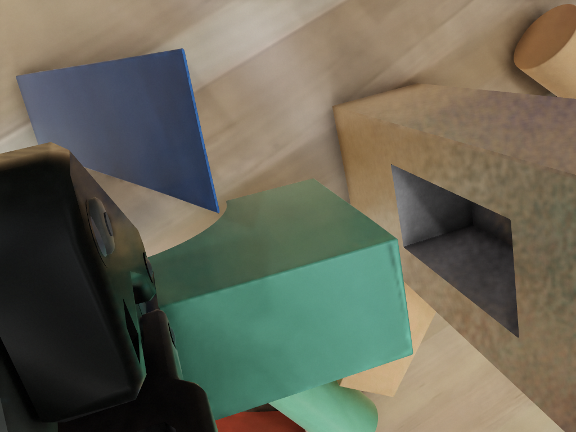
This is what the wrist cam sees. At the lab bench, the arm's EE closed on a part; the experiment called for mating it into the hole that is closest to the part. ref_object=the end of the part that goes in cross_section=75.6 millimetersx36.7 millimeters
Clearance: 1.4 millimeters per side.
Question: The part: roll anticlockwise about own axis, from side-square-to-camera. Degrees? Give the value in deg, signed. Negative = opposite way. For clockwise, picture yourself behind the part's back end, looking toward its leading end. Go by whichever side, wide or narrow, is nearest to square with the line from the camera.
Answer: -25.8
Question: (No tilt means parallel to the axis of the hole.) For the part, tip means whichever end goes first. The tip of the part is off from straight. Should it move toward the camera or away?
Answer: toward
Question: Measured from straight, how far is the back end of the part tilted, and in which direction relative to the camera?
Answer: 1.8°, toward the camera
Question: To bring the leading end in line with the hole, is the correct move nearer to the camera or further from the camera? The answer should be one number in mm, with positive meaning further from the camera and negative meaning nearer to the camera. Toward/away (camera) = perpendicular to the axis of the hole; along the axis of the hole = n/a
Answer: 4.5
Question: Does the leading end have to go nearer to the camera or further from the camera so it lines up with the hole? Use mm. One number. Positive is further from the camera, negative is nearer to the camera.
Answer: 4.5
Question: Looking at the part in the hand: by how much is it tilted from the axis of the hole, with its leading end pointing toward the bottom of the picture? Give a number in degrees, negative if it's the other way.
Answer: 1.2
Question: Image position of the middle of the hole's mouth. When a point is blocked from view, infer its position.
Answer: (444, 236)
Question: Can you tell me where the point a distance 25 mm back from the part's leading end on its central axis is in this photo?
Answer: (287, 270)
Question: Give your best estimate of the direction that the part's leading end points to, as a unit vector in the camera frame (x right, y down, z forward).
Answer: [0.95, -0.26, 0.17]
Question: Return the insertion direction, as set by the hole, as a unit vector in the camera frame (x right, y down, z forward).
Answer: [0.95, -0.28, 0.15]
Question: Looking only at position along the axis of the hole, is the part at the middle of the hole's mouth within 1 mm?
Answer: No
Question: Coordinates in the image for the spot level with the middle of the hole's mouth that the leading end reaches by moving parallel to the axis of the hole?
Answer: (445, 223)
